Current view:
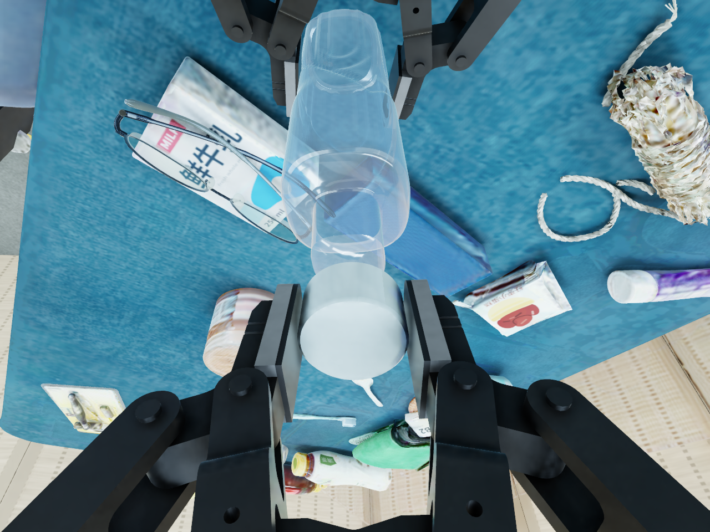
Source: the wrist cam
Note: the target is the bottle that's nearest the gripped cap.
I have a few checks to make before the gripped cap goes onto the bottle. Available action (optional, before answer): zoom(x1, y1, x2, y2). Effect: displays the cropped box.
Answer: zoom(250, 200, 440, 390)
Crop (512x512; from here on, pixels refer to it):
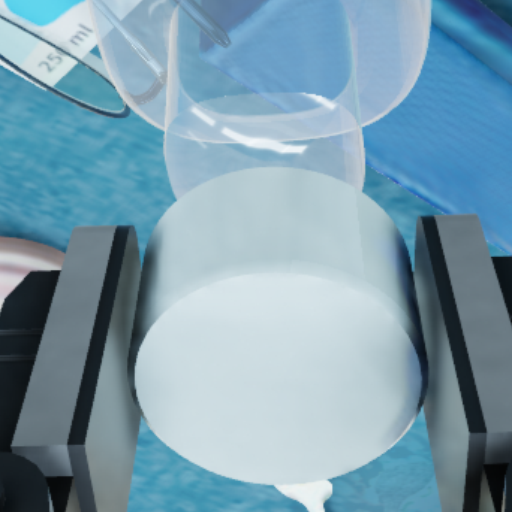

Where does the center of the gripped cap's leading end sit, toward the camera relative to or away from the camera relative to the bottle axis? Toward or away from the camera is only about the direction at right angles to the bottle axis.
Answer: away

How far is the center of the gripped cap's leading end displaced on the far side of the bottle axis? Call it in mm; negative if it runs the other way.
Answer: 7.5

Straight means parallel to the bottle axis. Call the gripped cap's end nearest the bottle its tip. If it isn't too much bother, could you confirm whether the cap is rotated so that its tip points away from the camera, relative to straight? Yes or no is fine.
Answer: Yes

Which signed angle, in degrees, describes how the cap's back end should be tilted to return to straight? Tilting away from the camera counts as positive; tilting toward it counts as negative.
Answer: +14°

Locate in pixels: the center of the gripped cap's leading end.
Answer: (277, 281)

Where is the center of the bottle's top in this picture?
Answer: (266, 167)

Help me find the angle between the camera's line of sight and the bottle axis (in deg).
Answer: 48 degrees

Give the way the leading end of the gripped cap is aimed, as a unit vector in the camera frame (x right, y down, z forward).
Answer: [0.00, -0.56, 0.83]

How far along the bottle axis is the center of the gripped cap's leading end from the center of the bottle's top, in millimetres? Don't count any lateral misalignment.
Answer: 12.5 mm

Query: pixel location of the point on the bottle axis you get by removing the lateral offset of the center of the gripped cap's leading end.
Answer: (268, 244)

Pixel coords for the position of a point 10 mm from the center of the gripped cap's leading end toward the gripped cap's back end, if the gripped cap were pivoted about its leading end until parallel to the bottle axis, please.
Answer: (280, 349)

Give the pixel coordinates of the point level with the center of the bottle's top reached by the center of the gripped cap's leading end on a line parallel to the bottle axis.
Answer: (275, 205)

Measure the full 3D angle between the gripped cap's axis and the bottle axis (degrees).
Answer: 14 degrees
